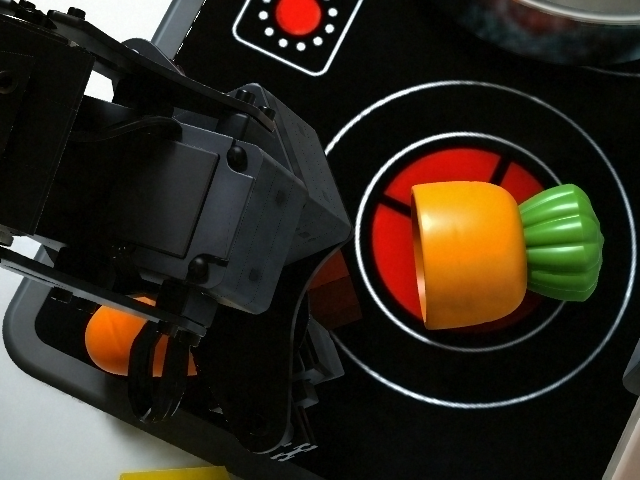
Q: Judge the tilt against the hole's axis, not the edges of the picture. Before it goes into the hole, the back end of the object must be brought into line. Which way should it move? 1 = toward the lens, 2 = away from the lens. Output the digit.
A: 2
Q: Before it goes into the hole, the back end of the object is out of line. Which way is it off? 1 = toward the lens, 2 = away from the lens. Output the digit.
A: 1
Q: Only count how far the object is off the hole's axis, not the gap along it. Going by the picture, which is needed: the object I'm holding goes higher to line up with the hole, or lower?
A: lower
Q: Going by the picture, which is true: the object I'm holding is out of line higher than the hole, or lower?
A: higher
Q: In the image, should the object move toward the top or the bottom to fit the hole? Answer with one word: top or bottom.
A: bottom
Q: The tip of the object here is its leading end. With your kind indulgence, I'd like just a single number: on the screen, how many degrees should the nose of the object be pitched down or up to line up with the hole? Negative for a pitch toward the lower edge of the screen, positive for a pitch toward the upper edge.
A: -14°
